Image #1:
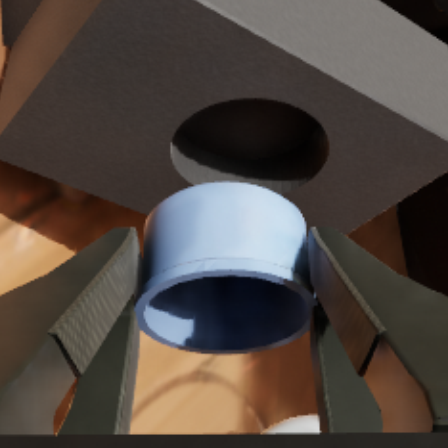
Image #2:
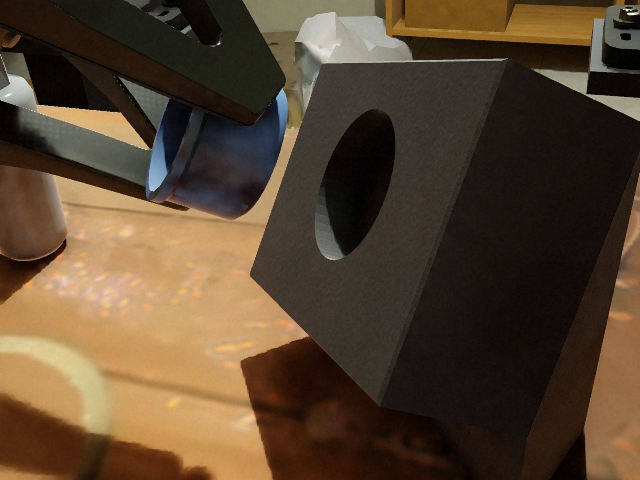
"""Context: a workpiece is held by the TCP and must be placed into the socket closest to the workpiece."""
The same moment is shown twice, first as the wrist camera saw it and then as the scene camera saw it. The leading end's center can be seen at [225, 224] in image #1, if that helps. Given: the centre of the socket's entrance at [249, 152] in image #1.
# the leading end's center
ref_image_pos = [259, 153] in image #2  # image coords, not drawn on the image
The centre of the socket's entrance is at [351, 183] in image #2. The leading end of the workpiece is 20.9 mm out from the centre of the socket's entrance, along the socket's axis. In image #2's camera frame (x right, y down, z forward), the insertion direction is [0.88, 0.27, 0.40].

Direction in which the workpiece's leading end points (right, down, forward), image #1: [-0.02, -0.79, 0.61]
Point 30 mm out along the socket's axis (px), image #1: [253, 272]
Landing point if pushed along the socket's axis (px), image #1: [224, 142]

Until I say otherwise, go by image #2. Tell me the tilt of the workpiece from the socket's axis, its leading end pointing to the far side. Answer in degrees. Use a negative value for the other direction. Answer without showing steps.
0

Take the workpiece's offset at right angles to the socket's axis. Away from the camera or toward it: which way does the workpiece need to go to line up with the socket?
toward
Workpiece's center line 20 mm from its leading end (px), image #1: [226, 315]
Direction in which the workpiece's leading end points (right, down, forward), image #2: [0.87, 0.28, 0.40]
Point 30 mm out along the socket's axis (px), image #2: [228, 141]
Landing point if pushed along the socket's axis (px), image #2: [340, 181]
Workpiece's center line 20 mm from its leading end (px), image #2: [173, 122]

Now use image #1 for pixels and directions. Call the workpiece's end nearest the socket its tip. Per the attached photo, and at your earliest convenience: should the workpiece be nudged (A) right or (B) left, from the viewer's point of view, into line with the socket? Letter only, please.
A
